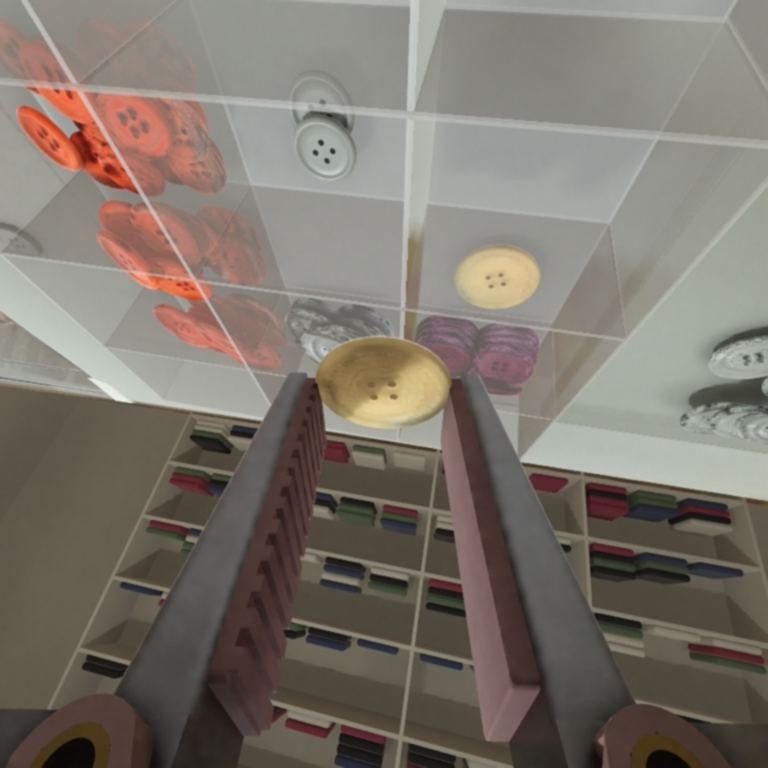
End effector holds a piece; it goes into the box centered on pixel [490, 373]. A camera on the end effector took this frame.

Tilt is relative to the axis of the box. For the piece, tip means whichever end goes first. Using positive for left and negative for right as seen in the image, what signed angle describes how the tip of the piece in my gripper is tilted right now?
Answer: 8°
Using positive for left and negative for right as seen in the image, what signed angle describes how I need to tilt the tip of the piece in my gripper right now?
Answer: -8°
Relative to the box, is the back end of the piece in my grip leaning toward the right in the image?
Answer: Yes
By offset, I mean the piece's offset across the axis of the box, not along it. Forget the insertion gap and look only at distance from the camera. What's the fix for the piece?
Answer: Move it away from the camera.
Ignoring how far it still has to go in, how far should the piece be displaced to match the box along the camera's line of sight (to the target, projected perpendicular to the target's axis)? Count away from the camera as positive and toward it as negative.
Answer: +29.3 mm
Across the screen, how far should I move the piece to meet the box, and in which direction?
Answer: 26.8 mm to the right
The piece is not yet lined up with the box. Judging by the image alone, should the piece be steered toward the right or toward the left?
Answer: Toward the right
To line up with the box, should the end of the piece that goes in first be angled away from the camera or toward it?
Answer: toward
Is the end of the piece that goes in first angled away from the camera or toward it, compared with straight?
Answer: away
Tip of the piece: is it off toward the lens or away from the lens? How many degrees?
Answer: Away from the lens, 9°
